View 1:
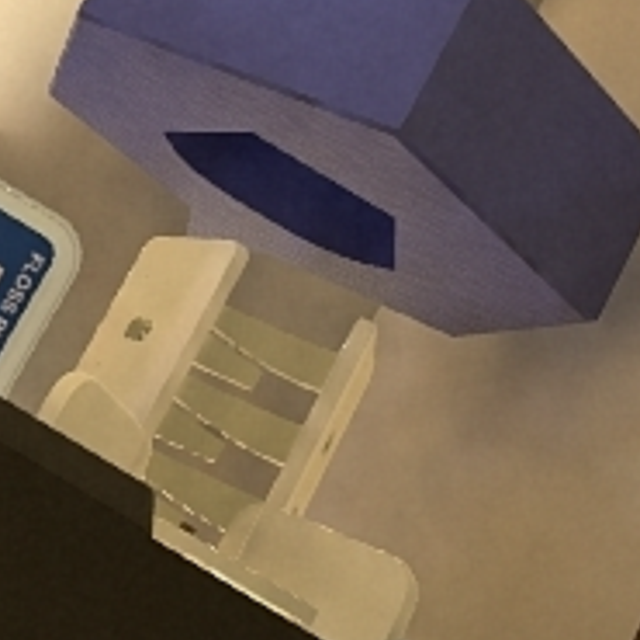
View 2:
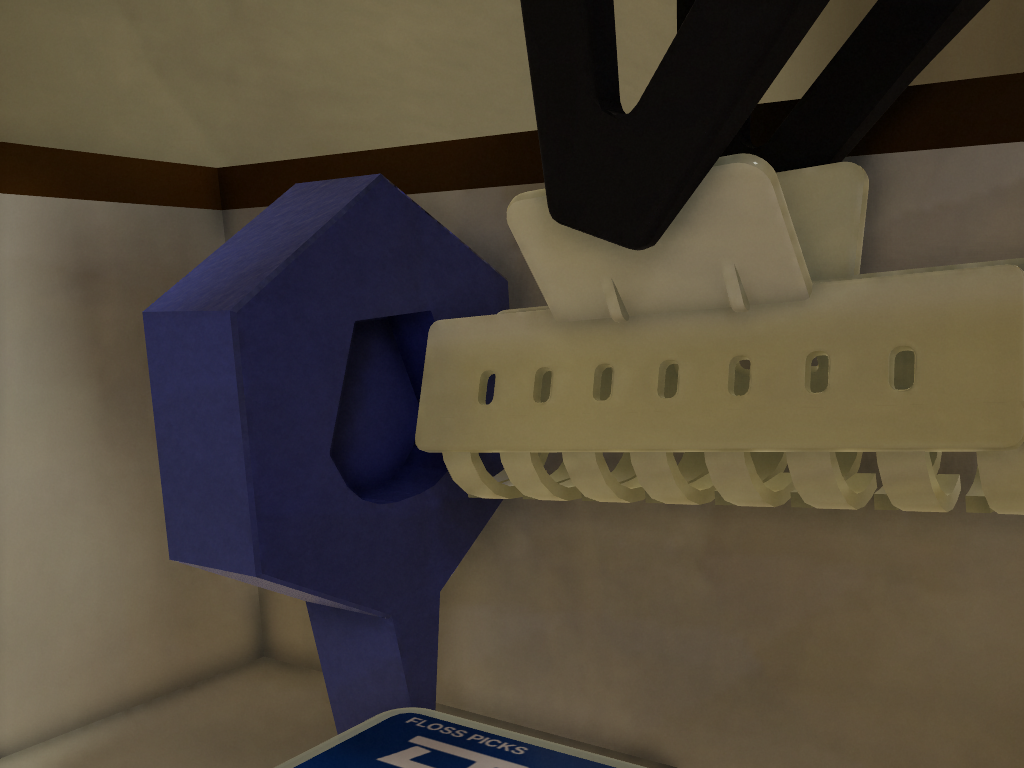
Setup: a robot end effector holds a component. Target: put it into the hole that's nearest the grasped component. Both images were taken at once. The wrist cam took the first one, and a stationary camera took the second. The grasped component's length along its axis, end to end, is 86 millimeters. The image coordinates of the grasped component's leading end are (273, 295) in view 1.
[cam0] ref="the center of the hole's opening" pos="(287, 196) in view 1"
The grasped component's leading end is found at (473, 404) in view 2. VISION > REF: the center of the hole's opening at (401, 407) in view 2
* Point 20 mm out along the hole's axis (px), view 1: (212, 332)
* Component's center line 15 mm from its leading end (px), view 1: (217, 400)
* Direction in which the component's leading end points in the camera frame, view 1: [0.49, -0.83, 0.24]
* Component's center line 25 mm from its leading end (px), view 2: (602, 399)
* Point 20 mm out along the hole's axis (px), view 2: (496, 412)
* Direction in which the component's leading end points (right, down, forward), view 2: [-0.81, 0.04, 0.58]
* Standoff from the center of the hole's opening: 12 mm
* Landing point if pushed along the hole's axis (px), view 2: (418, 401)
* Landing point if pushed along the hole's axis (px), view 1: (318, 213)
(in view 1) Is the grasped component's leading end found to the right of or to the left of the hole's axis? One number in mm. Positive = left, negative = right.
-4
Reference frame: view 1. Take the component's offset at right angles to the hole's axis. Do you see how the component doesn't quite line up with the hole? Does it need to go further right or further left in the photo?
It needs to go further left.
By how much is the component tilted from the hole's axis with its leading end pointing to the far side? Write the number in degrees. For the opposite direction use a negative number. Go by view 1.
+3.9
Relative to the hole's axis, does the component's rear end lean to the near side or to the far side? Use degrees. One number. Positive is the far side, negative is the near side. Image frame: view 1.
-3.9
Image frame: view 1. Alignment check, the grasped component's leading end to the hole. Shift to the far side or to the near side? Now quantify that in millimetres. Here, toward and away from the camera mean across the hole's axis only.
0 mm
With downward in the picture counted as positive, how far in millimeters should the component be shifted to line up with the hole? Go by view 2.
+1 mm
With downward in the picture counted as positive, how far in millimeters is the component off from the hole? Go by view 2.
-1 mm
